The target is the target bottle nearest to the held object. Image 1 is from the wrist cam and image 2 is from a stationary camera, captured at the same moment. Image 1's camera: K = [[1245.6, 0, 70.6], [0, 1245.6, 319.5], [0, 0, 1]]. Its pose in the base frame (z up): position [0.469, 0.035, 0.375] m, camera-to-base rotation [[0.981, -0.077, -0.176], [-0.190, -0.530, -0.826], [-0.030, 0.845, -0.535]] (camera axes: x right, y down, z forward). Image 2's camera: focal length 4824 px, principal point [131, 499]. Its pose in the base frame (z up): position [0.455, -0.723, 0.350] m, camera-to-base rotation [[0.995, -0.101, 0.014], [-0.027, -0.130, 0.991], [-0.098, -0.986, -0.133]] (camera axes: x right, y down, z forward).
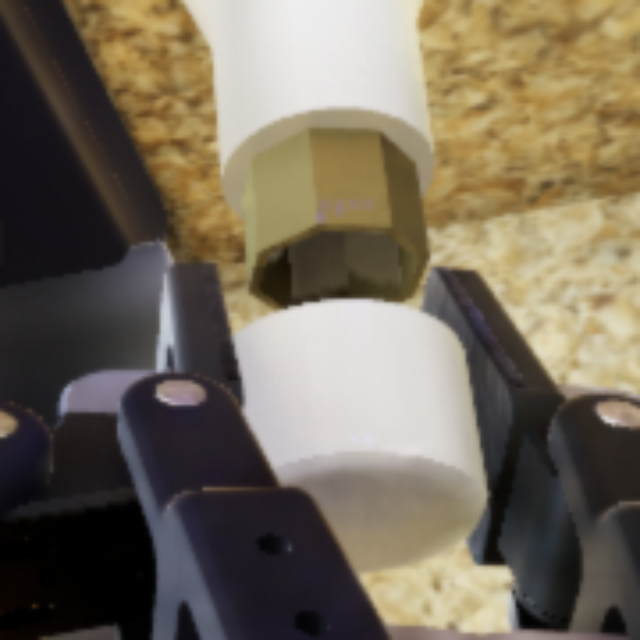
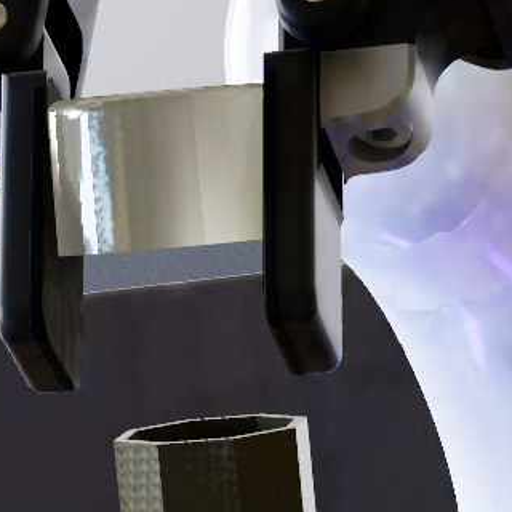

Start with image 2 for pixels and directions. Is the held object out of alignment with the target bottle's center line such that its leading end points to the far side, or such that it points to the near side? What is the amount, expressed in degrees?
near side, 4 degrees
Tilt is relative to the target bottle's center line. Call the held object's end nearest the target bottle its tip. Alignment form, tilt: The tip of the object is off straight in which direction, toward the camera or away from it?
The tip is off straight by 4° toward the camera.
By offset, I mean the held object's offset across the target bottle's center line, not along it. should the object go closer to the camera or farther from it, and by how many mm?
closer to the camera, 12.0 mm
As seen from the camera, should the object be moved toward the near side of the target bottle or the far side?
near
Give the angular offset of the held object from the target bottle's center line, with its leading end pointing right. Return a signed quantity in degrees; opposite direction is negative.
-1
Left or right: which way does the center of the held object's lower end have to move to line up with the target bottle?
right
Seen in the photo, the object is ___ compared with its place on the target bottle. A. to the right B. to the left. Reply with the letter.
B
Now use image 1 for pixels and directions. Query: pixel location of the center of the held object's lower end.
[334, 376]
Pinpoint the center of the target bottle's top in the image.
[337, 275]
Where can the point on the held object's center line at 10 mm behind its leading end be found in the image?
[342, 447]
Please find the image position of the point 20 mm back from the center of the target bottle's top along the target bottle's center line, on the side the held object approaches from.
[350, 402]
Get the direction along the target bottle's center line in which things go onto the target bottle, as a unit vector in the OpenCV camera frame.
[0.03, -0.84, 0.53]
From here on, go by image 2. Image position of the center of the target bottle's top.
[210, 428]
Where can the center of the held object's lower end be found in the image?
[174, 245]
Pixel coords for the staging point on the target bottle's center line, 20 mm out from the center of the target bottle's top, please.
[195, 273]
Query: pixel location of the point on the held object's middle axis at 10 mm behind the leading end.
[167, 168]
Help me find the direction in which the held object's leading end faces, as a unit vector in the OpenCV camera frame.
[0.09, 0.99, 0.06]
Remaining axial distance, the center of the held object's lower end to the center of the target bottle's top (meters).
0.0228 m
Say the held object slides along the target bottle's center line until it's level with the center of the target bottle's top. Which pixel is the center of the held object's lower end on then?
[191, 419]
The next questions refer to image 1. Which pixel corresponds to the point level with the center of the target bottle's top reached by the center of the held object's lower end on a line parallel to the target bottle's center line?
[320, 225]
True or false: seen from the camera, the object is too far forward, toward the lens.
True
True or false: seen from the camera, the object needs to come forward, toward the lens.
False
